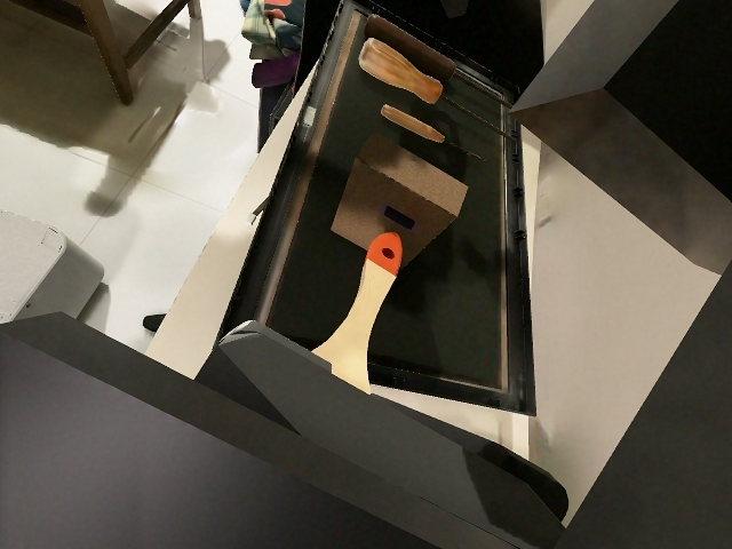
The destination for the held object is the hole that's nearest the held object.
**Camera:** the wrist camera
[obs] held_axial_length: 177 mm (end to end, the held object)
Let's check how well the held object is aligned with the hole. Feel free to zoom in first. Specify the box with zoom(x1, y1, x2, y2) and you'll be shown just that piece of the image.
zoom(330, 170, 500, 340)
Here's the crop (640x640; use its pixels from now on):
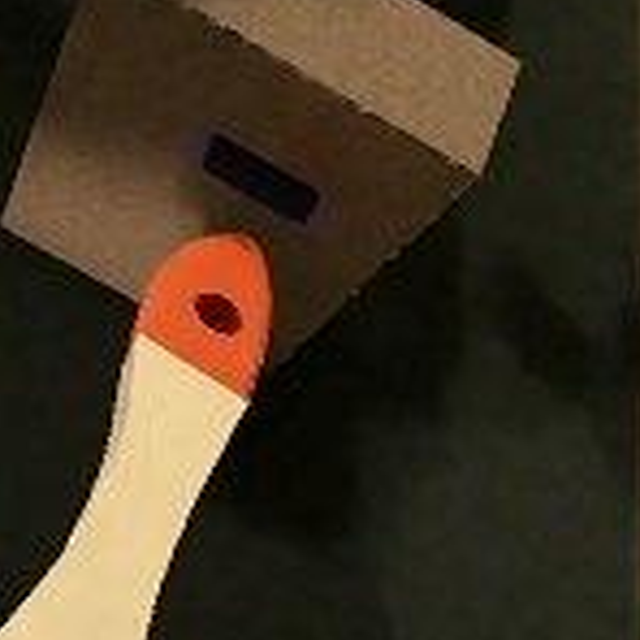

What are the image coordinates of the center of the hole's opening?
x=259, y=180

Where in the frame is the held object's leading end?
x=242, y=248

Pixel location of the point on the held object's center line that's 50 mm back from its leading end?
x=146, y=445

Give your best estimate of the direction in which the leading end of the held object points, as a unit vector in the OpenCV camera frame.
[0.36, -0.69, 0.63]

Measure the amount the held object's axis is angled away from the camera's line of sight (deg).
41 deg

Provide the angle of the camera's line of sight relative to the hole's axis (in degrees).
51 deg

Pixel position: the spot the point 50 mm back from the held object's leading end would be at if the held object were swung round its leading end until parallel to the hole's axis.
x=132, y=479

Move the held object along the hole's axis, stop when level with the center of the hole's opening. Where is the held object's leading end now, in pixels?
x=272, y=184

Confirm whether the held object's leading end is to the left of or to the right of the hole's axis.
right

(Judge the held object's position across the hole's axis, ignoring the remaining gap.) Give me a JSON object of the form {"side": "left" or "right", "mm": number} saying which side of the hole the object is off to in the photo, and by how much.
{"side": "right", "mm": 2.6}

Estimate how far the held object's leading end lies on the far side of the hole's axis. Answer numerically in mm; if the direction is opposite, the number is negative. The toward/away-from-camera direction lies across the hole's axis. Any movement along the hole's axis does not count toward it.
-0.5

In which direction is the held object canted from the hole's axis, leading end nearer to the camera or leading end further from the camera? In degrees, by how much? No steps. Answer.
further, 13 deg

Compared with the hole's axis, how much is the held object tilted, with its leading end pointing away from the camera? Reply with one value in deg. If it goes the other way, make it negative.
13

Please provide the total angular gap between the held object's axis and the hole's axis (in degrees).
13 deg
